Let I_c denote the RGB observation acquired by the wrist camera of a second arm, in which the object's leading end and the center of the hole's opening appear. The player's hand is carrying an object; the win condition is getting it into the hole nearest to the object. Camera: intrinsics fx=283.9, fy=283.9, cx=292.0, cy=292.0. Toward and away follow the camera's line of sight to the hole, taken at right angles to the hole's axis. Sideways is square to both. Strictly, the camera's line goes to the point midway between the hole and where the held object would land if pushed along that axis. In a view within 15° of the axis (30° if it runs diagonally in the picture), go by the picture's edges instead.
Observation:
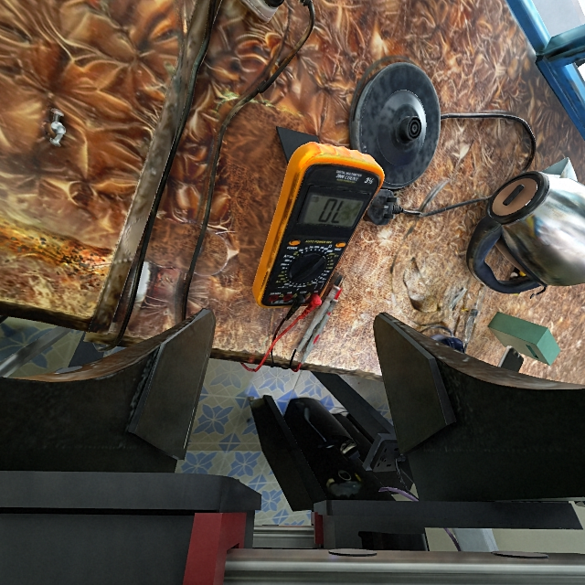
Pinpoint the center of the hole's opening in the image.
(532, 351)
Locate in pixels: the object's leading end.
(516, 351)
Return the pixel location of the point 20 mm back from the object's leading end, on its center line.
(512, 359)
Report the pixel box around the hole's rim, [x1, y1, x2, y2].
[525, 344, 538, 358]
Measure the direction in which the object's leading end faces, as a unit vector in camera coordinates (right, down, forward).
[0.52, -0.85, 0.11]
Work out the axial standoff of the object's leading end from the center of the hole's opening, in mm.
18.7 mm
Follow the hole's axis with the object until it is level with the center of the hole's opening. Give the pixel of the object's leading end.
(521, 344)
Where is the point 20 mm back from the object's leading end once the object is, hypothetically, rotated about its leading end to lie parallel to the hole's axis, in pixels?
(511, 359)
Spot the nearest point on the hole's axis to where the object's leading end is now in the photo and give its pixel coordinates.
(527, 358)
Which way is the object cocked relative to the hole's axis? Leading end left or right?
left
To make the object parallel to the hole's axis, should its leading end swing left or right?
right
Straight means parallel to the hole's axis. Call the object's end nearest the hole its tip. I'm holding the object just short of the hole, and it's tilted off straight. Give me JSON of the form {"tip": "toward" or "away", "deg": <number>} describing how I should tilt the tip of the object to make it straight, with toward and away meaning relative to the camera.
{"tip": "toward", "deg": 3}
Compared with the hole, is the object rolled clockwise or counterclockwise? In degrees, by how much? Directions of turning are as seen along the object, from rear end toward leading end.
counterclockwise, 6°
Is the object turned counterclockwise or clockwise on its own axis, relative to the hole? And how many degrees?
counterclockwise, 6°
